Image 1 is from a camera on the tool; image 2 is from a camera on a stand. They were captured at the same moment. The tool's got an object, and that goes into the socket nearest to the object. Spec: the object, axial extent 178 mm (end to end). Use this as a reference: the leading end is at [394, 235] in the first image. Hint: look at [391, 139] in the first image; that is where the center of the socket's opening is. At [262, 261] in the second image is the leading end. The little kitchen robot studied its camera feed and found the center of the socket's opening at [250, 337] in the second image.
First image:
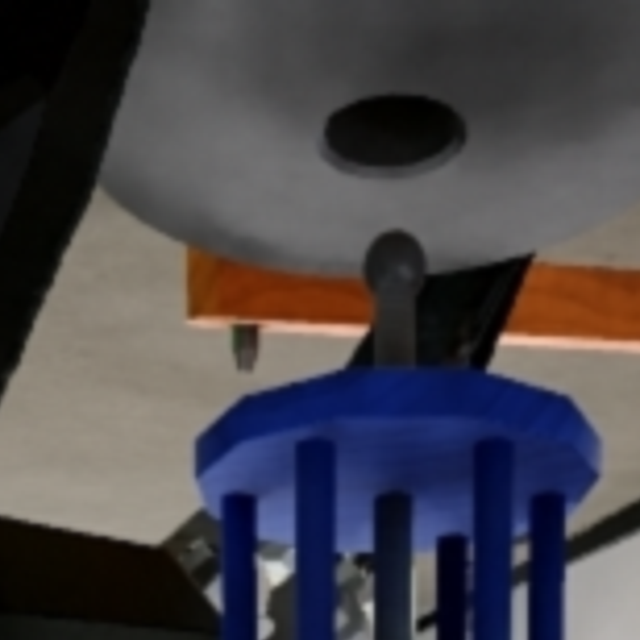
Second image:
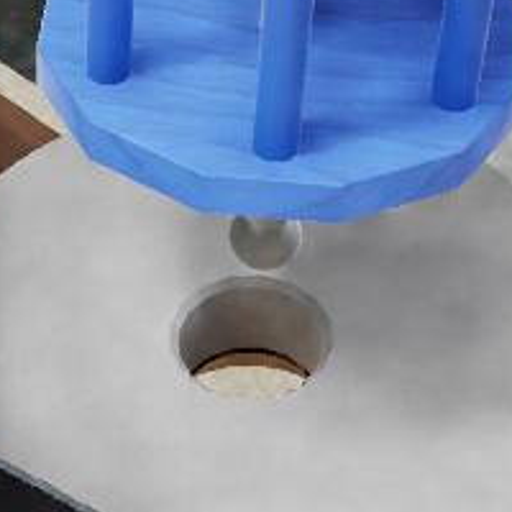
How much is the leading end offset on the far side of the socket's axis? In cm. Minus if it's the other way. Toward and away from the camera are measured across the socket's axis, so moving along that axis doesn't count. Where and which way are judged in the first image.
-0.16
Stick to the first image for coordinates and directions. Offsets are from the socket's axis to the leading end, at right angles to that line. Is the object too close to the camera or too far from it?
Too close
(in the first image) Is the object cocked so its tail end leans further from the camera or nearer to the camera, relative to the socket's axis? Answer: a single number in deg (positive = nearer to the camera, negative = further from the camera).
+7
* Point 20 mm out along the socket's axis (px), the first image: [390, 315]
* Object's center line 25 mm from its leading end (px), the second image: [279, 81]
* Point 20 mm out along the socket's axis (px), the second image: [252, 216]
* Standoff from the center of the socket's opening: 1.14 cm
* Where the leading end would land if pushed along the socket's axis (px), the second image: [261, 329]
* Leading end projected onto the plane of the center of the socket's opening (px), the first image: [395, 131]
